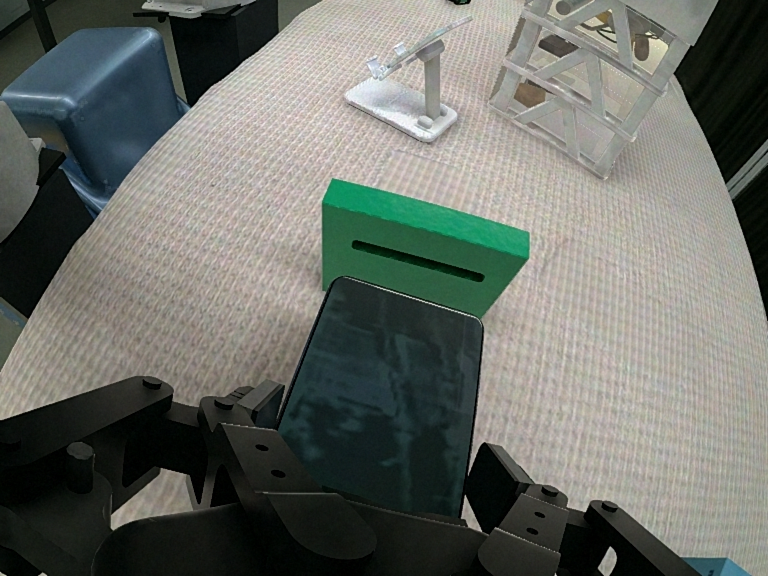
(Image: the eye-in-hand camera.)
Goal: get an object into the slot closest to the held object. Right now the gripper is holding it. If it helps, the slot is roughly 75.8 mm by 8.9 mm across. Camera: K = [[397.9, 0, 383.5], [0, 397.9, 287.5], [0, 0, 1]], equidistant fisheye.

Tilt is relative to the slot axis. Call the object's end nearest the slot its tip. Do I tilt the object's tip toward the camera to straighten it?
Yes.
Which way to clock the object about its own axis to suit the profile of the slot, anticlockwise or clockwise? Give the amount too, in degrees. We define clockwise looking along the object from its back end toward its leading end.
Anticlockwise, 2°
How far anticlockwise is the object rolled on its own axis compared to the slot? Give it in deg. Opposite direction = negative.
-2
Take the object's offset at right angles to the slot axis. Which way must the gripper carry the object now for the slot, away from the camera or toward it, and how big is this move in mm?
Away from the camera, 17 mm.
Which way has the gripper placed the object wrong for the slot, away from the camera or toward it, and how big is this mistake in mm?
Toward the camera, 17 mm.
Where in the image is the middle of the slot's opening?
(418, 261)
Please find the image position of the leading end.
(410, 297)
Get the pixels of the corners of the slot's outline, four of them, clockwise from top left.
(352, 238), (486, 275), (481, 283), (351, 248)
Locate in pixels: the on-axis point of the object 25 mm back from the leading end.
(400, 341)
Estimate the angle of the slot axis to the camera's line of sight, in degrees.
55°
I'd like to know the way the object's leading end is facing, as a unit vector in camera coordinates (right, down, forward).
[0.22, -0.75, 0.63]
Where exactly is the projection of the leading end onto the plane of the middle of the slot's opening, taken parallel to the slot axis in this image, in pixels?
(422, 242)
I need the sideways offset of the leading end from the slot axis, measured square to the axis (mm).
17 mm
